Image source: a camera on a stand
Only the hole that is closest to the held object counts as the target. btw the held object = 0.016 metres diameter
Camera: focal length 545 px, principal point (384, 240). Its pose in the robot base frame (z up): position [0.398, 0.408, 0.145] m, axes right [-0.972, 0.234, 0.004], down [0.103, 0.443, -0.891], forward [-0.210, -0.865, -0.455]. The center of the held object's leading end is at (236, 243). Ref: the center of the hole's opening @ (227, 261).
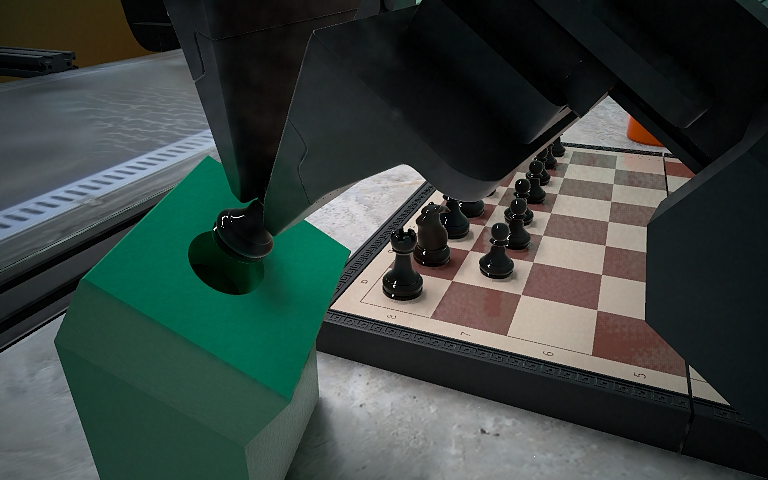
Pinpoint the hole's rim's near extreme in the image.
(210, 287)
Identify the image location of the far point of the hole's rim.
(242, 239)
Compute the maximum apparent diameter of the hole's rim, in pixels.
81
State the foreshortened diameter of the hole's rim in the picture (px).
58
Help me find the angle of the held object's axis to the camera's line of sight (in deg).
59
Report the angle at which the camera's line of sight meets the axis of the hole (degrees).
44
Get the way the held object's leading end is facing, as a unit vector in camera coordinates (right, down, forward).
[-0.63, 0.69, 0.35]
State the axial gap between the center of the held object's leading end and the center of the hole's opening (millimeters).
1.9
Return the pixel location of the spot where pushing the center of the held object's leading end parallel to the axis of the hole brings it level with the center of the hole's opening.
(233, 248)
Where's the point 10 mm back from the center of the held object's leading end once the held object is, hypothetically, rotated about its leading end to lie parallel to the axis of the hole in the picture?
(253, 219)
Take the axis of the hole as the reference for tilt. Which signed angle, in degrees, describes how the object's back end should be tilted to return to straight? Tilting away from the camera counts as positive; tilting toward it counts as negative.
-13°
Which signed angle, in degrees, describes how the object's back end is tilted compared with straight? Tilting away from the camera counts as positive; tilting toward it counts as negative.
+13°
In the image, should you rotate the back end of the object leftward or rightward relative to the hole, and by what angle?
Leftward, 4°
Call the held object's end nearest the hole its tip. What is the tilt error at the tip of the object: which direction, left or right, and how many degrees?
Left, 4°
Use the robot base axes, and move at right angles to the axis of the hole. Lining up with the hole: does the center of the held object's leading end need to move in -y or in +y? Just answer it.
+y
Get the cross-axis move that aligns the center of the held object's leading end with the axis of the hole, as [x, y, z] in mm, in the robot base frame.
[1.6, 4.9, -1.2]
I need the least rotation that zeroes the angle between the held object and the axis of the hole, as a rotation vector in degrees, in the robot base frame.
[-9, 7, -8]
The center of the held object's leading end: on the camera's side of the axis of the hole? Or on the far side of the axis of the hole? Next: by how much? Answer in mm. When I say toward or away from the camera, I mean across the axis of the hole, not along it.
5.2 mm to the far side
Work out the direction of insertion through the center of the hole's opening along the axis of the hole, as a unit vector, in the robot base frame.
[0.49, -0.35, -0.80]
